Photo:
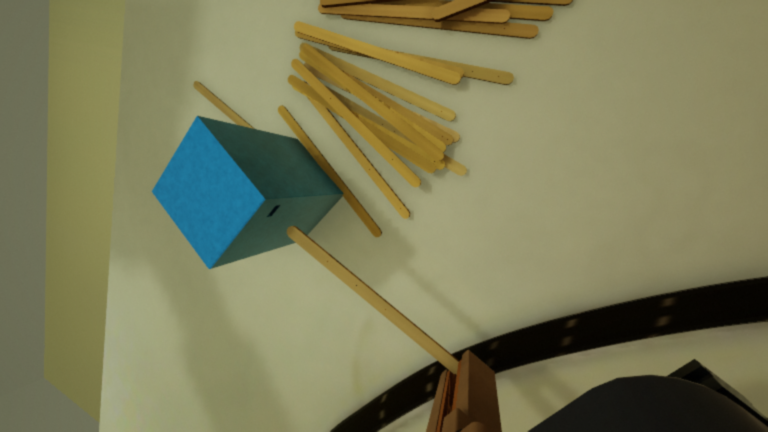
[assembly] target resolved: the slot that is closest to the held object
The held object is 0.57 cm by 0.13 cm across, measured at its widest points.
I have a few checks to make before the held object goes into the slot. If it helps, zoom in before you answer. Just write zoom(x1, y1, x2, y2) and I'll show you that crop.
zoom(250, 200, 350, 300)
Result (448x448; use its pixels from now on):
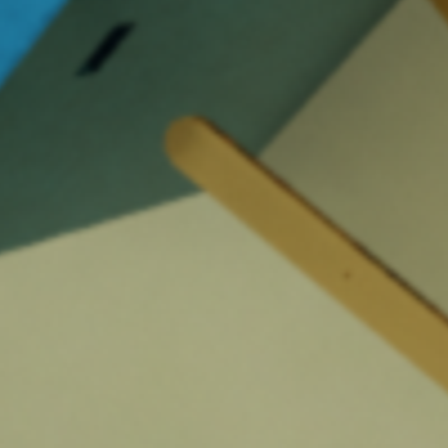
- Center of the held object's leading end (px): [172, 126]
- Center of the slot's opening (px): [105, 49]
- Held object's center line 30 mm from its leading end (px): [397, 312]
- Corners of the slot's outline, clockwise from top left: [115, 25], [136, 23], [95, 73], [74, 76]
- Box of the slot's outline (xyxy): [74, 23, 136, 76]
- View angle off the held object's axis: 71.7°
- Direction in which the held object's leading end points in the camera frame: [-0.78, -0.62, 0.10]
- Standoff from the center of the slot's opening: 9 mm
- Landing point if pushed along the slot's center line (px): [118, 60]
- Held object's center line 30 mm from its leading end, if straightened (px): [356, 353]
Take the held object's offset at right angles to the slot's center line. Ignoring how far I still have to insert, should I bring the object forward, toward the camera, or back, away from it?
I should bring it forward.
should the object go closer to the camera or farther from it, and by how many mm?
closer to the camera, 4 mm
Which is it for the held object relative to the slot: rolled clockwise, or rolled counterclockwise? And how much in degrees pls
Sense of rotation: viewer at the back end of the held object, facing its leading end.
Hard to tell from this view: probably between 28.0° clockwise and 8.0° counterclockwise. I'd look again from closer, or from another side.
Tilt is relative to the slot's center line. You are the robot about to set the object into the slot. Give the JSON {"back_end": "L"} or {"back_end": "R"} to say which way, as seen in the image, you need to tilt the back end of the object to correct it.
{"back_end": "L"}
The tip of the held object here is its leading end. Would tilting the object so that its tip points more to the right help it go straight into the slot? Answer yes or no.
yes
